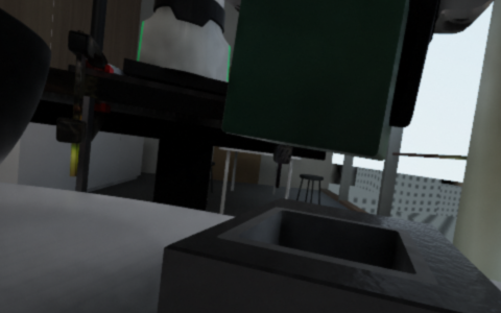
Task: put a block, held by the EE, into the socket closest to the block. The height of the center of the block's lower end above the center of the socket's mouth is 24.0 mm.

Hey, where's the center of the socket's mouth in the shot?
(331, 233)
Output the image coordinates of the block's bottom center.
(312, 148)
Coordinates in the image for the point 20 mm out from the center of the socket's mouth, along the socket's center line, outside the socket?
(340, 166)
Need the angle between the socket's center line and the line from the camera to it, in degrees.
74 deg
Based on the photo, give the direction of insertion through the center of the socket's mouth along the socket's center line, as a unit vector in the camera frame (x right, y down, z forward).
[-0.14, 0.99, 0.06]
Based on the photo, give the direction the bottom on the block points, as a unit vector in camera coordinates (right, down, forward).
[-0.17, 0.98, 0.06]
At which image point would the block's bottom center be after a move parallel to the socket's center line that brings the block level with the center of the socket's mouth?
(300, 234)
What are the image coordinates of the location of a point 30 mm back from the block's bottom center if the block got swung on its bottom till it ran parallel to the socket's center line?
(328, 36)
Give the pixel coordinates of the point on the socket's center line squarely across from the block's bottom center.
(342, 153)
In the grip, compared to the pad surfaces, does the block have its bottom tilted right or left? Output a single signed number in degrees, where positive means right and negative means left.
0
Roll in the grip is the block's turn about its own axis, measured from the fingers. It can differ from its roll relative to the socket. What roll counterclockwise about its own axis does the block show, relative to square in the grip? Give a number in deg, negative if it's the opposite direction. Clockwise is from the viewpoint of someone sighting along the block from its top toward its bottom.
-6
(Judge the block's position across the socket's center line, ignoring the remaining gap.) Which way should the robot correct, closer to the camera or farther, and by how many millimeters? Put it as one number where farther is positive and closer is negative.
+5.9 mm
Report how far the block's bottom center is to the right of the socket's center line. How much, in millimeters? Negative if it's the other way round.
-8.6
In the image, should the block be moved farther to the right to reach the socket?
Yes
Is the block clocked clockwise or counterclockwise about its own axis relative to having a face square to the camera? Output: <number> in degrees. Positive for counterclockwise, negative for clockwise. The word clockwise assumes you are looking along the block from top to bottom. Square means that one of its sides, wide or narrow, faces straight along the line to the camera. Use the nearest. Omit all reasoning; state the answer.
-19
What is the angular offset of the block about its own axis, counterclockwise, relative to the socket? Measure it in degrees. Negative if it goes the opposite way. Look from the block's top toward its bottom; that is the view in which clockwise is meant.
-7
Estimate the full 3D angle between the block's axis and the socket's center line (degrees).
2 deg
